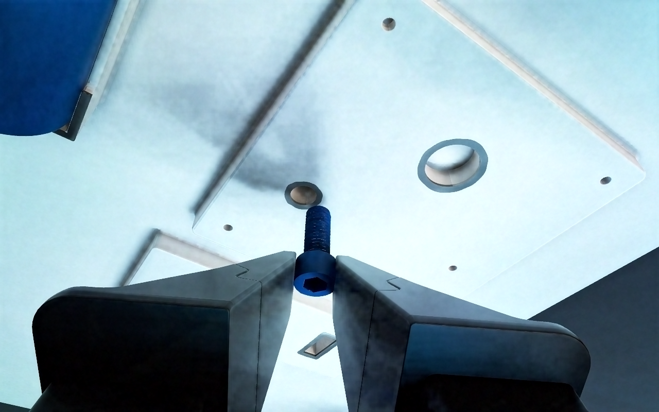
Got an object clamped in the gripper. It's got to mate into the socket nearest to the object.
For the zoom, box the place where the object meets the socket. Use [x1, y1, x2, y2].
[250, 150, 410, 310]
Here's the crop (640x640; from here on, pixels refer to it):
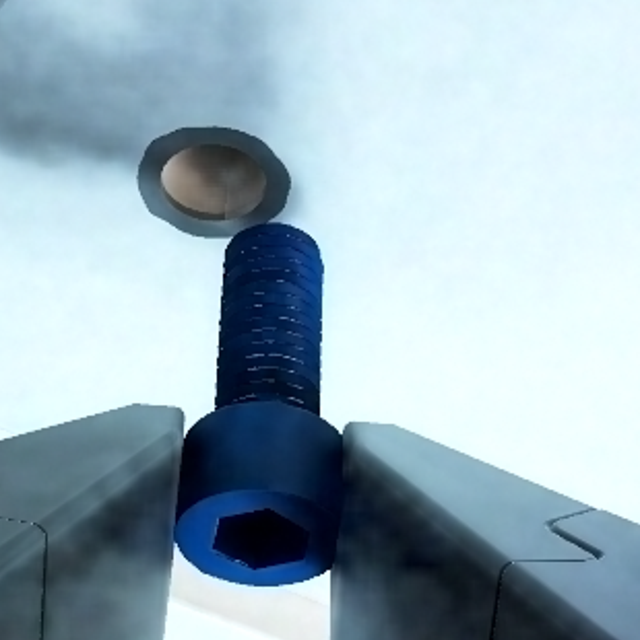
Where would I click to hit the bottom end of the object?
(274, 256)
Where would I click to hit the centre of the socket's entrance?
(213, 183)
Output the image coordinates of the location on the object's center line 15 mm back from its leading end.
(266, 400)
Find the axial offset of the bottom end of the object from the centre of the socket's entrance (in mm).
5
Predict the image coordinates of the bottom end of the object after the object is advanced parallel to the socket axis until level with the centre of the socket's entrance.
(275, 211)
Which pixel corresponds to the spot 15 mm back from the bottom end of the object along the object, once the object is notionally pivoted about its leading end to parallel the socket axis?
(269, 394)
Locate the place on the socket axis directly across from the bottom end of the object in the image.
(210, 228)
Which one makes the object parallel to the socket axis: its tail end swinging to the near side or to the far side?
Near side
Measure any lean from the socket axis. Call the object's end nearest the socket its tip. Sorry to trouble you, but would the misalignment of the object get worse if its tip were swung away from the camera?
No
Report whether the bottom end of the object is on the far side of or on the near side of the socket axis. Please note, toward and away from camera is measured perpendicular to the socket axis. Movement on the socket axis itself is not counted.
Far side
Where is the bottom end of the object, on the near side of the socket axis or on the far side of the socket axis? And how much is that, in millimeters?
3 mm to the far side
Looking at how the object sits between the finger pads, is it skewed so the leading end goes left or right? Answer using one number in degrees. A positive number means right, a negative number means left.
-1
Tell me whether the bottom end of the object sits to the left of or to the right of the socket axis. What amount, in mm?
5 mm right
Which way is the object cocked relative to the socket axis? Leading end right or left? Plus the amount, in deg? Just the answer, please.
1 degree right
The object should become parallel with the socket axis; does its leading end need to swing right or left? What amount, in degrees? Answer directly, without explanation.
1 degree left
